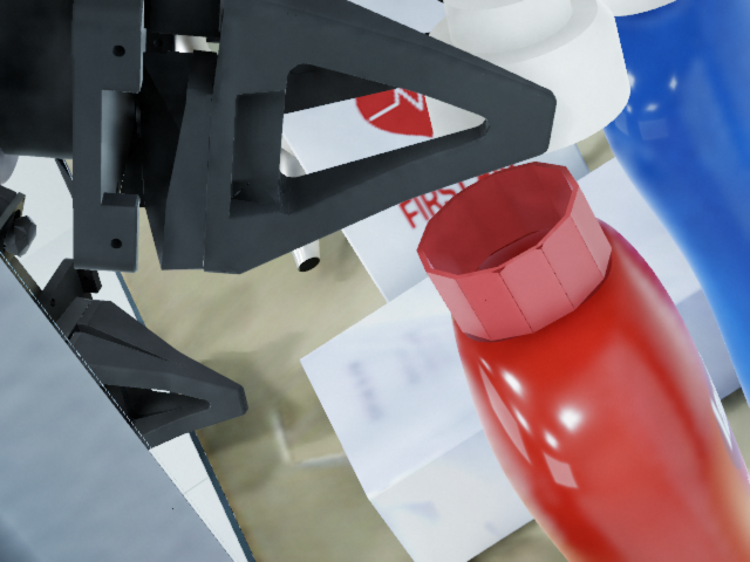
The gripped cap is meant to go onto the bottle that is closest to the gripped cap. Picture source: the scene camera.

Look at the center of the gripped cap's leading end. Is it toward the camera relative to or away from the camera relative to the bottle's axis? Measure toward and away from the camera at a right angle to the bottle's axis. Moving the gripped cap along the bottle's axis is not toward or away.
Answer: away

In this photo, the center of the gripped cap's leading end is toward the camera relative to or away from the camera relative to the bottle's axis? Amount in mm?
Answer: 20 mm away

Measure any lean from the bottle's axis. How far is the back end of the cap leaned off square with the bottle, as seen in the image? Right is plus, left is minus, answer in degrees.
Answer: 12.5°

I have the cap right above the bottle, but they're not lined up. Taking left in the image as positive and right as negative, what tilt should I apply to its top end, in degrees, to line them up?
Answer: 12.5°

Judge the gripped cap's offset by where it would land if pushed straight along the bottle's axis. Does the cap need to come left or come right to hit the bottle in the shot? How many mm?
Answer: Left, 19 mm

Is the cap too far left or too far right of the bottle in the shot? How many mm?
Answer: Right, 19 mm
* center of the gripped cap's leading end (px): [530, 107]
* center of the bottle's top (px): [496, 218]
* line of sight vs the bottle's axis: 59.0°
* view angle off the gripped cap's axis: 61.3°
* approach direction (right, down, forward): [0.46, 0.73, 0.51]
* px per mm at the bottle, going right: 4.4
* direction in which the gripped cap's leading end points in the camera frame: [0.25, 0.80, 0.55]
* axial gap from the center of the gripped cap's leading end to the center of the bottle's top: 10 mm
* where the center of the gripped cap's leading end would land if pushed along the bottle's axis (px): [548, 141]
